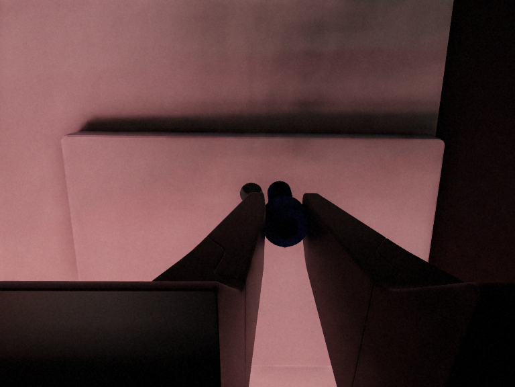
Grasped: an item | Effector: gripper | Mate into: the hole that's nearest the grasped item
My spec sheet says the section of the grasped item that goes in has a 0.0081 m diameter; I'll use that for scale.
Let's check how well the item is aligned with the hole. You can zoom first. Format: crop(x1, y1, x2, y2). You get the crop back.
crop(200, 120, 330, 250)
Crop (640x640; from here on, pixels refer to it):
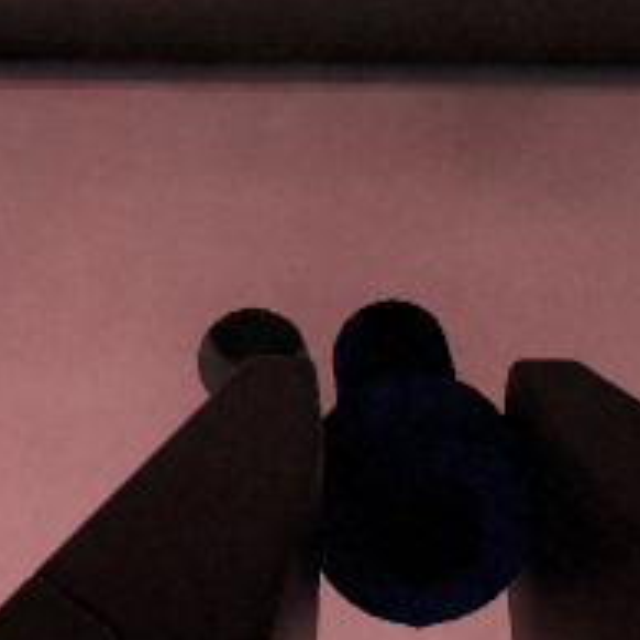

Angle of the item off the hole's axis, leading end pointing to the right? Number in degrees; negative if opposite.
-0.9

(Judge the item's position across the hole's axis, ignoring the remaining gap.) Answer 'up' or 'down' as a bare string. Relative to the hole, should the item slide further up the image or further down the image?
down

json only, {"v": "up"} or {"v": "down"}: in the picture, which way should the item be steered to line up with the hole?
{"v": "down"}

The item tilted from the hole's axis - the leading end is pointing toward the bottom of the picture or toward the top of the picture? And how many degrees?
4.9° up

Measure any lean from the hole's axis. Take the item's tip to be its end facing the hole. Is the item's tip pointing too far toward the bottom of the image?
No

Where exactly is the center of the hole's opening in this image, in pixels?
(254, 362)

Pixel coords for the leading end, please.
(389, 352)

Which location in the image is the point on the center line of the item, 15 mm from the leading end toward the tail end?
(405, 433)

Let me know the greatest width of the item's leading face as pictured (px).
117

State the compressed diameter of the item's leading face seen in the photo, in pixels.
108

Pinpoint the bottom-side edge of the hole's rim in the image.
(254, 415)

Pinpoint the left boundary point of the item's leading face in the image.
(331, 352)

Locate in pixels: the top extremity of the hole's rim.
(253, 308)

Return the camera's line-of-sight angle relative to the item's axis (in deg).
20.1

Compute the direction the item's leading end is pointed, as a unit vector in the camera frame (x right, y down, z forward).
[-0.01, -0.34, 0.94]

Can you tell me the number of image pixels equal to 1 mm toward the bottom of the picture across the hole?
11.8

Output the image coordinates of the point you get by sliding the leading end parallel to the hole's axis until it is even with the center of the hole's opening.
(376, 285)

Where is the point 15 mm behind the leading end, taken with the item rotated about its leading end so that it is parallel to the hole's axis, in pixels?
(402, 414)

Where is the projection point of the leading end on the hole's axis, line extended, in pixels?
(247, 439)
